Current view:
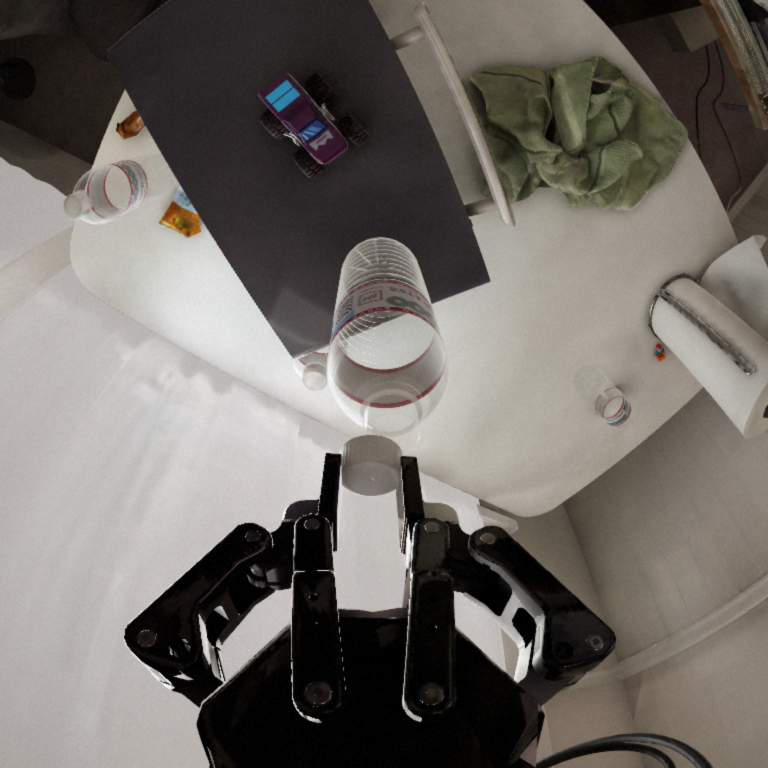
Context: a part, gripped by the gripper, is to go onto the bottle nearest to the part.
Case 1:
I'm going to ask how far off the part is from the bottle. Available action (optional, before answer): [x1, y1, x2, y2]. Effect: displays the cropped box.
[280, 320, 460, 500]
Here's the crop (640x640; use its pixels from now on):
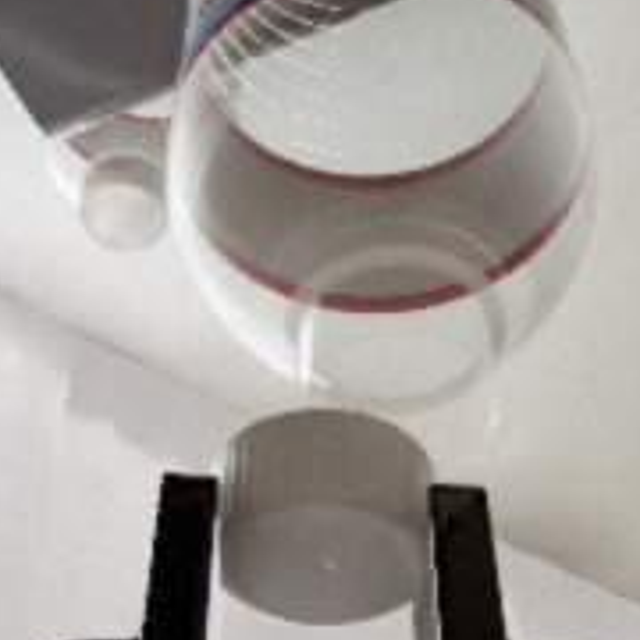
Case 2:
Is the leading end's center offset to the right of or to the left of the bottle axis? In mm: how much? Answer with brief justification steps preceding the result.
Leading end at [322, 484], bottle at [395, 339]
Gap along the axis ≈ 16.8 mm
Pushed straight on, it lands at [321, 390]
Its miss has a component of 76.9 px left
Scale that way ≈ 7.72 px/mm
Offset = 76.9 / 7.72 = 10.0 mm
Answer: 10.0 mm left
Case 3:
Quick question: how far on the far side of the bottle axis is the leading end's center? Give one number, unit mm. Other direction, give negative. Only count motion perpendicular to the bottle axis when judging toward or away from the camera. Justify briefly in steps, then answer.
Leading end at [322, 484], bottle at [395, 339]
Gap along the axis ≈ 16.8 mm
Pushed straight on, it lands at [321, 390]
Its miss has a component of 47.5 px to the far side
Scale that way ≈ 5.66 px/mm
Offset = 47.5 / 5.66 = 8.4 mm
Answer: +8.4
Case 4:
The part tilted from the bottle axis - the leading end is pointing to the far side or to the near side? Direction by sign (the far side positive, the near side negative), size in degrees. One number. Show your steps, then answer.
If it were straight, the part would be seen about 48° from end-on
It's seen about 50° from end-on
Its back end leans 50 - 48 = 2° to the far side, so its leading end points to the near side
Answer: -2
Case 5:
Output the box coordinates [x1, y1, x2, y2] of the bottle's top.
[283, 251, 506, 418]
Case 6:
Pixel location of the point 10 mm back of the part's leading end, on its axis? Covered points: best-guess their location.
[322, 549]
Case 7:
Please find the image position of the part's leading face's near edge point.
[316, 408]
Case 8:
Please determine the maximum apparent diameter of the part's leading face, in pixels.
223
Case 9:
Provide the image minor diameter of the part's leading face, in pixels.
142
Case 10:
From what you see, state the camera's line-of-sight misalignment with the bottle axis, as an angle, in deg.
42
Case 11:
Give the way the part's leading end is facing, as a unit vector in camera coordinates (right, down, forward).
[-0.02, -0.64, 0.77]
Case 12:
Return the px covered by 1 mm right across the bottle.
7.8
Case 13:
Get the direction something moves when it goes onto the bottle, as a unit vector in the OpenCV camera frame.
[-0.04, -0.60, 0.80]
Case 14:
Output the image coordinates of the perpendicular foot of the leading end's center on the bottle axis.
[403, 433]
